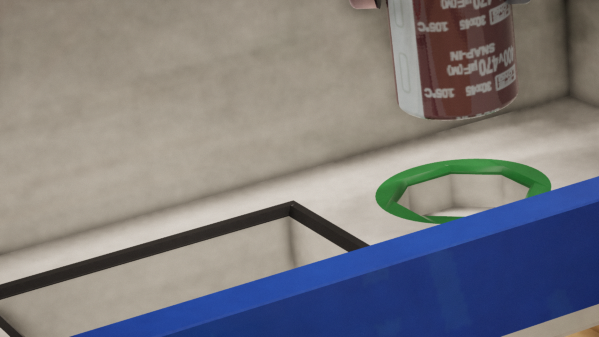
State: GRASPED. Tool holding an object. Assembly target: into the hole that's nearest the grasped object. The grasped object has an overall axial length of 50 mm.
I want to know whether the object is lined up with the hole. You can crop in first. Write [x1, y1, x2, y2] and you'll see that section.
[289, 0, 599, 310]
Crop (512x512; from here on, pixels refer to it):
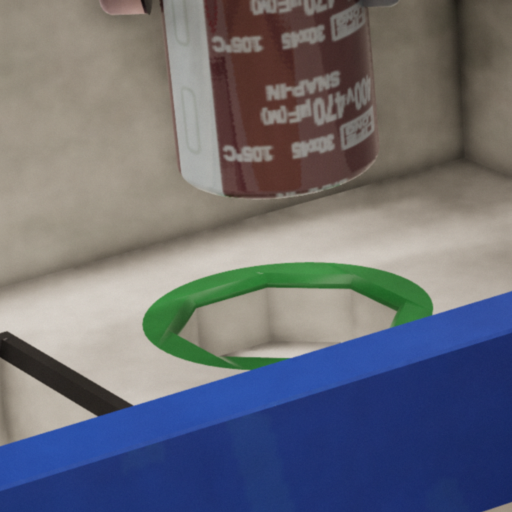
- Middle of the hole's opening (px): (286, 314)
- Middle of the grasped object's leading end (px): (279, 164)
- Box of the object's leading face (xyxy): [178, 128, 380, 202]
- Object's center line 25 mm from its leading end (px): (264, 7)
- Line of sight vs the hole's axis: 68.5°
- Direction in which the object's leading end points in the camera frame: [0.12, 0.92, 0.38]
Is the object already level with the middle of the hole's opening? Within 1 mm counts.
No
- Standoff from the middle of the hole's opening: 22.6 mm
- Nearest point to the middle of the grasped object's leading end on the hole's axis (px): (277, 173)
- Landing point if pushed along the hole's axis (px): (288, 304)
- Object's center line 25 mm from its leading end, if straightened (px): (268, 4)
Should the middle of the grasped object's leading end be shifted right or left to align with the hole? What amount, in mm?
Left, 0.3 mm
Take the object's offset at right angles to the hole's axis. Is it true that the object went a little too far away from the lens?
Yes
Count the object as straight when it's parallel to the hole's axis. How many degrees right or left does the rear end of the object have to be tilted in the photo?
1.5° right.
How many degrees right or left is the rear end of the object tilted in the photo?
1.5° left.
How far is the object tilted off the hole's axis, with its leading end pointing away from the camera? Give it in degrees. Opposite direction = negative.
2.1
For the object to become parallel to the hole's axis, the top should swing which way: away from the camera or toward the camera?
Away
